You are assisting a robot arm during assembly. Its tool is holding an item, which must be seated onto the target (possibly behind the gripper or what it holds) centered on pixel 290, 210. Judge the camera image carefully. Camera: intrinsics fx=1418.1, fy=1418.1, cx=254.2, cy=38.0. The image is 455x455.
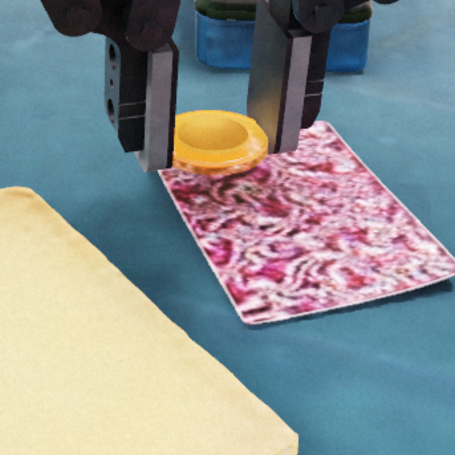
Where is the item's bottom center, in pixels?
[211, 150]
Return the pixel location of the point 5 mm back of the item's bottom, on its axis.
[212, 134]
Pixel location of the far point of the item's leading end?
[214, 125]
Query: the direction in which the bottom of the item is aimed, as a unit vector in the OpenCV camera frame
[-0.04, 0.91, 0.41]
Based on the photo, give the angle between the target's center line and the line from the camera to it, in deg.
59
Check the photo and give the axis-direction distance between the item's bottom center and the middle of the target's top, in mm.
12.2
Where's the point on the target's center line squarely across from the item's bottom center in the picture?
[292, 169]
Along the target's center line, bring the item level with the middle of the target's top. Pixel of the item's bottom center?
[211, 191]
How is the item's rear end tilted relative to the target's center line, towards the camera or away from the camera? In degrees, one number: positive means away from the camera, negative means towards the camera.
0
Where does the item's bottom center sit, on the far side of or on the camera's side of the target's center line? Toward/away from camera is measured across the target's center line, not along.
Far side
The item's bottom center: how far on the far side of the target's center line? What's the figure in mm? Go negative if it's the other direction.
8.6
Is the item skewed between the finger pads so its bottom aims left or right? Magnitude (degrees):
0°
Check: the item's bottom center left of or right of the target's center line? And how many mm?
21.3 mm left
